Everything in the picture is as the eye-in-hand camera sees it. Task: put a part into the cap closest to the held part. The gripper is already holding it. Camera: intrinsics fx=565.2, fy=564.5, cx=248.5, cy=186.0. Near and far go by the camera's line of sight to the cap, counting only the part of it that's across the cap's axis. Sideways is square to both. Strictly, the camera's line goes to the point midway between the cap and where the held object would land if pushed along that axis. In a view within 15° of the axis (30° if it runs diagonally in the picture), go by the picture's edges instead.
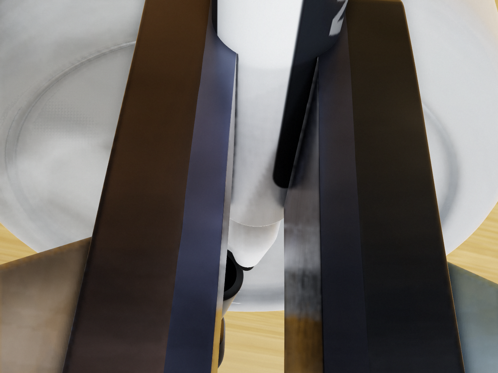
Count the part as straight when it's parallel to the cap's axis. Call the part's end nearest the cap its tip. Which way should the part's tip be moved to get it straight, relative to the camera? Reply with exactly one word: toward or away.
toward

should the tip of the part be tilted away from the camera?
no

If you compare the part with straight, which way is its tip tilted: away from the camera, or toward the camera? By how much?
Away from the camera, 8 degrees

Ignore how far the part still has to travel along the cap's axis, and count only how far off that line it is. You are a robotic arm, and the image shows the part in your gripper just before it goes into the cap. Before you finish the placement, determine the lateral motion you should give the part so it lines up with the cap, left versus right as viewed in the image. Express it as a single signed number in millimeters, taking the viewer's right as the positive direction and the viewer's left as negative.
-4 mm

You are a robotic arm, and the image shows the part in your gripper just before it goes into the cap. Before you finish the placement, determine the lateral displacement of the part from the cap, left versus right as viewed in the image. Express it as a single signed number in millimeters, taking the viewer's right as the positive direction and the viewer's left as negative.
+4 mm

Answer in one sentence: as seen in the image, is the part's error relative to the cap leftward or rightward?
Its error is rightward.

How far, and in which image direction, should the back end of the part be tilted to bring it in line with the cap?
10° to the right

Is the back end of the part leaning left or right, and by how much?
Left, 10°

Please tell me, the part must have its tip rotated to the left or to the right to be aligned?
To the left.
